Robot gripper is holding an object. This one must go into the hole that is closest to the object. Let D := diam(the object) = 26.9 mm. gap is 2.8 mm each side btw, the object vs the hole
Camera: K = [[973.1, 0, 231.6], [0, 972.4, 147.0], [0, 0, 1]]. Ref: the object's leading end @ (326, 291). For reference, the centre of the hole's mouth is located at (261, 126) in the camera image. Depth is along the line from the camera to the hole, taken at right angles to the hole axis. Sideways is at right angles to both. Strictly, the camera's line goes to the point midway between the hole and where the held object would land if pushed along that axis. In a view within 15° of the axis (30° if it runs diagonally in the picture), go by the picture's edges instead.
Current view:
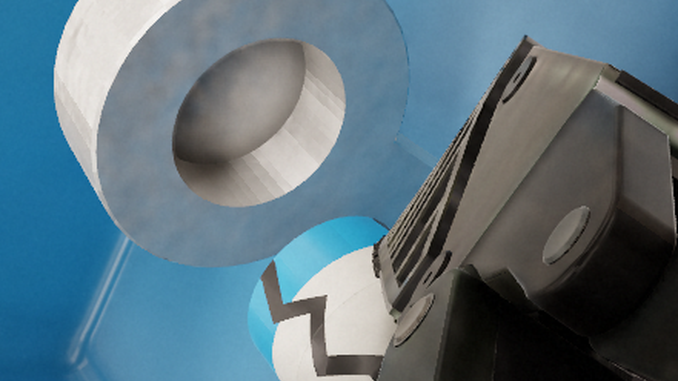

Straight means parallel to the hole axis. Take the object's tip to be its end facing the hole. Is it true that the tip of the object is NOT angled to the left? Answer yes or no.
no
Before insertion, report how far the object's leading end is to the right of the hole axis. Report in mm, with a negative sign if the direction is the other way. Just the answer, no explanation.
-9
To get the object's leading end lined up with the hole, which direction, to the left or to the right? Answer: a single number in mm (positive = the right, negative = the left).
+9
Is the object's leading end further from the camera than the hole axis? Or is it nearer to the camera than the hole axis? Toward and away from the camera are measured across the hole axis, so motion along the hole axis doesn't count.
Further
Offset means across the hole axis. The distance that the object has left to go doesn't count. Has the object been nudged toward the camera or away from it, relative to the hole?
Away from it
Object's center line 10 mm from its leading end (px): (362, 332)
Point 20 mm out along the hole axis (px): (316, 187)
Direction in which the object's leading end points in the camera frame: [-0.43, -0.47, 0.77]
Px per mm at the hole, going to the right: 5.9
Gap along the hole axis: 31 mm
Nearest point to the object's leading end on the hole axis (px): (350, 224)
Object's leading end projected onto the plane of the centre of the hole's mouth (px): (243, 186)
